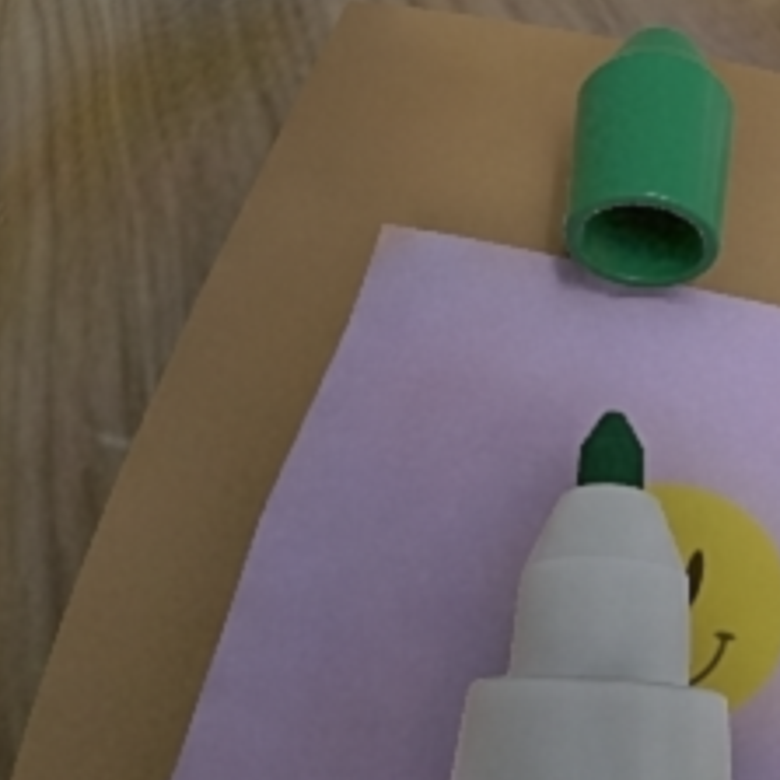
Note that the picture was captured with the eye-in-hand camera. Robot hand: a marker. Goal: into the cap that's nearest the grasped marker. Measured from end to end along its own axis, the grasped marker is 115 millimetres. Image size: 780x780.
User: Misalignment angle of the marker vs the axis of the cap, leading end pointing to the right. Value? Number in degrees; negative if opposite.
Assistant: -4
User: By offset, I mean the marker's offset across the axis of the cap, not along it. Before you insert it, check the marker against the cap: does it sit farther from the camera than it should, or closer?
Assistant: Closer
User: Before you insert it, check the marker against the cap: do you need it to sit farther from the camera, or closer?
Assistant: Farther
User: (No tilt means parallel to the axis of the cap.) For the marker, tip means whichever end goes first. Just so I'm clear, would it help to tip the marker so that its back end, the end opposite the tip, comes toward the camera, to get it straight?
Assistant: No
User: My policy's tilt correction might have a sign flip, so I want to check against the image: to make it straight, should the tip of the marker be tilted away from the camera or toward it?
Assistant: The tip should be tilted toward the camera.
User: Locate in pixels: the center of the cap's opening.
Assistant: x=641, y=246
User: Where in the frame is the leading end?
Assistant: x=614, y=414
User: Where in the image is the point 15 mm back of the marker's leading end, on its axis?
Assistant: x=603, y=608
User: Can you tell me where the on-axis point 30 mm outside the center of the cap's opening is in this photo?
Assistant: x=605, y=542
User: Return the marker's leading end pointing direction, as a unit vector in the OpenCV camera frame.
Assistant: [0.07, -0.83, 0.56]
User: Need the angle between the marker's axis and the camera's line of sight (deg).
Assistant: 63
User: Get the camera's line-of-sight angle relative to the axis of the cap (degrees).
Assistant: 54
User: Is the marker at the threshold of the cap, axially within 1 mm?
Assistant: no
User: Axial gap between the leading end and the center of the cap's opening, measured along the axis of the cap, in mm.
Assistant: 22.5 mm
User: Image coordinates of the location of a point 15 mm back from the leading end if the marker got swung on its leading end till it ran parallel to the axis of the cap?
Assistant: x=588, y=609
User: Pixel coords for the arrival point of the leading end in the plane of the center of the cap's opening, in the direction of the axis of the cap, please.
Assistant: x=641, y=186
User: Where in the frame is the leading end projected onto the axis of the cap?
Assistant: x=616, y=458
